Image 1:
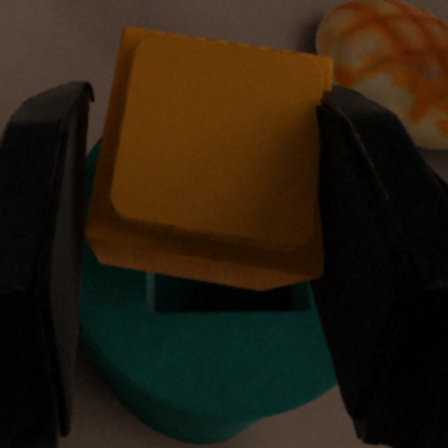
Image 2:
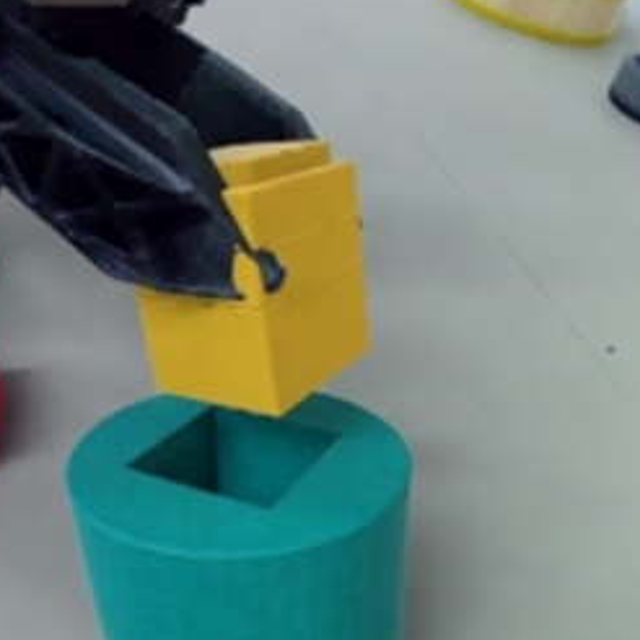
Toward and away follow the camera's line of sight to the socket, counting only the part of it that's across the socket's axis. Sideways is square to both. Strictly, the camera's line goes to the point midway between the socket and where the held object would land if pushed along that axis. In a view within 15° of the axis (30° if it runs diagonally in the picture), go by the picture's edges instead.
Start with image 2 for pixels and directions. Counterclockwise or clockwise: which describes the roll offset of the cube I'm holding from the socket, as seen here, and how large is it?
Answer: Clockwise, 9°.
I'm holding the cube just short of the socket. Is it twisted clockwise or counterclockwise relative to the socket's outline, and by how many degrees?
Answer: Clockwise, 9 degrees.
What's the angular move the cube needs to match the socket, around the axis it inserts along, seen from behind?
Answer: 9 degrees counterclockwise
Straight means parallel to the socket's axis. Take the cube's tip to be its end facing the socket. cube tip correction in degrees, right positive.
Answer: -9
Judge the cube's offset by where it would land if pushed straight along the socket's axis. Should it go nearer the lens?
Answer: Yes
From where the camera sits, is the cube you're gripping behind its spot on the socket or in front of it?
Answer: Behind
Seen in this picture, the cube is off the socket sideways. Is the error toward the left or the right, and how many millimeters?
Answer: Toward the right, 6.1 mm
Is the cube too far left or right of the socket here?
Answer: right
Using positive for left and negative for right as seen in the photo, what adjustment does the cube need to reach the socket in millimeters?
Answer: +6.1 mm
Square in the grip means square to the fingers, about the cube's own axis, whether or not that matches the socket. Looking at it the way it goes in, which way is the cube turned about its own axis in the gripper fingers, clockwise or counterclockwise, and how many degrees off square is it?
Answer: 9° clockwise
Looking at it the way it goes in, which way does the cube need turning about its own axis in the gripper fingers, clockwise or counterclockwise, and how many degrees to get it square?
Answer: 9° counterclockwise
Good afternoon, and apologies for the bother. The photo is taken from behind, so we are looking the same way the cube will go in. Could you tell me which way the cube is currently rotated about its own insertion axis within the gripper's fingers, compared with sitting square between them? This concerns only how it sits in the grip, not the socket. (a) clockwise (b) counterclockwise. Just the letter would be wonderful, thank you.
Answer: a
